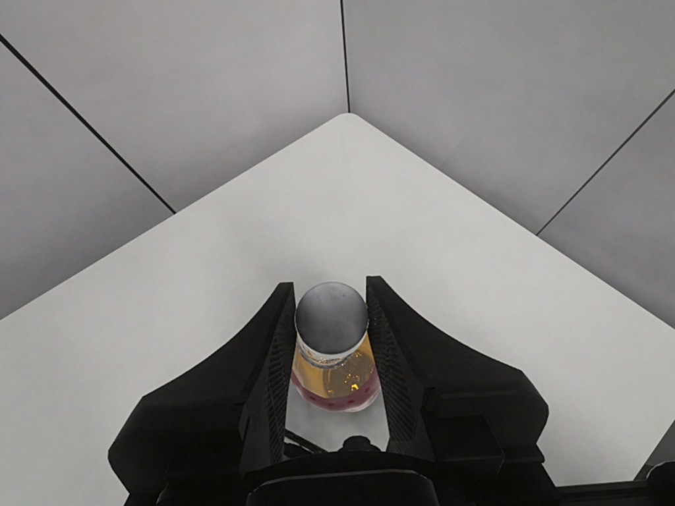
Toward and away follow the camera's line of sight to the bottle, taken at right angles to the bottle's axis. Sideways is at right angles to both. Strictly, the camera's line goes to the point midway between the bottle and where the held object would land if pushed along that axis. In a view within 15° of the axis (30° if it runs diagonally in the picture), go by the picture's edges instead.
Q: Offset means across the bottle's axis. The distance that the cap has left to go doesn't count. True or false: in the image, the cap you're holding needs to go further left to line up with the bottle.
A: True
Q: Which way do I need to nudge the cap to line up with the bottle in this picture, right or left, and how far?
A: Left, 5.3 mm
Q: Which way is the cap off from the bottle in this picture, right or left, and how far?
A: Right, 5.3 mm
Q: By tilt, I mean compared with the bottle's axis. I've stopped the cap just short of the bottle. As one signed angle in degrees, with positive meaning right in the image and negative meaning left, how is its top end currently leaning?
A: 3°
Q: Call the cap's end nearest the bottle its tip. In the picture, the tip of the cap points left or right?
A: left
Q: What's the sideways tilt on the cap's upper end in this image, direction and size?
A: Right, 3°
